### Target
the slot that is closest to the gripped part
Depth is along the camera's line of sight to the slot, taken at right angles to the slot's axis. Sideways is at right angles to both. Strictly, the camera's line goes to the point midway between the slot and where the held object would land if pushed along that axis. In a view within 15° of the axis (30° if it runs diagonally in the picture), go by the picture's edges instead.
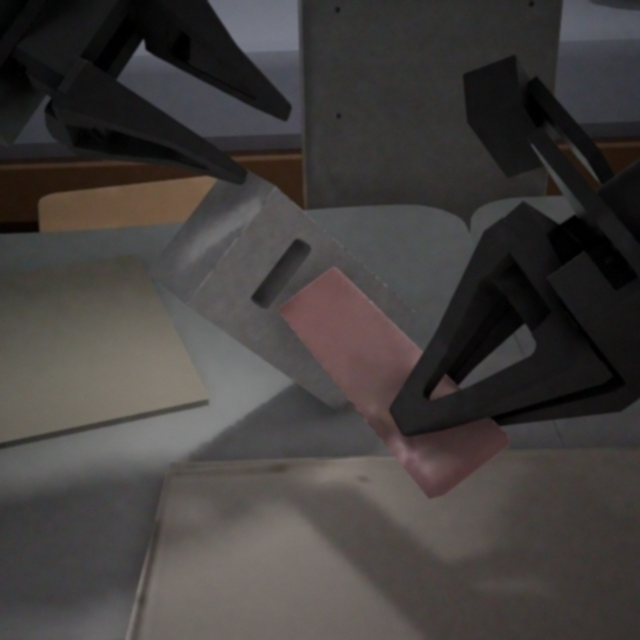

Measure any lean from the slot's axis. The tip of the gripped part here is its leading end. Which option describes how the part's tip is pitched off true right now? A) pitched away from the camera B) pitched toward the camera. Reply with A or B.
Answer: B
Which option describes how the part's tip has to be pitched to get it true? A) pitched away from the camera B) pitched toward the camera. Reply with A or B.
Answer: A
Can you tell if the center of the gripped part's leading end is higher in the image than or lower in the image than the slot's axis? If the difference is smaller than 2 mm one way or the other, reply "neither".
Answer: neither
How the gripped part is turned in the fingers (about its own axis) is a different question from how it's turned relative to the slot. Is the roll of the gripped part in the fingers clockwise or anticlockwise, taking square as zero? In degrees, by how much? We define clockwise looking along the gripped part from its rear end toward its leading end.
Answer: Clockwise, 12°
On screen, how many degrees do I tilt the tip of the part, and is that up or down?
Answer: 10°, down
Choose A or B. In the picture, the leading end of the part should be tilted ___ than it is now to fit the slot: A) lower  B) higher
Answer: A
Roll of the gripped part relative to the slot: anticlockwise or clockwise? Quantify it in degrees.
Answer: Clockwise, 13°
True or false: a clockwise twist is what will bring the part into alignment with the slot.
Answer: False
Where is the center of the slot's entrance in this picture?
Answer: [281, 273]
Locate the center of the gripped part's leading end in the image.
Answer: [306, 289]
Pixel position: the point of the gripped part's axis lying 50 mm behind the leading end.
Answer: [371, 360]
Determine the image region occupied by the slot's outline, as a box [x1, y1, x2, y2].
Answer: [251, 238, 310, 308]
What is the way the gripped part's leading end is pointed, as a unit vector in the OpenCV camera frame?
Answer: [-0.51, -0.57, 0.65]
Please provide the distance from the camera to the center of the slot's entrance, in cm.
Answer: 45.4 cm
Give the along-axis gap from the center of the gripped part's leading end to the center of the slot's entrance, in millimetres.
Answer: 20.0 mm
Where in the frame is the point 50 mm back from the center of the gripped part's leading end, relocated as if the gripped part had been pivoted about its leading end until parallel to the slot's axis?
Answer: [377, 337]
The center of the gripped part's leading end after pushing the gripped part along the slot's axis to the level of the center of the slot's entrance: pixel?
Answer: [281, 271]
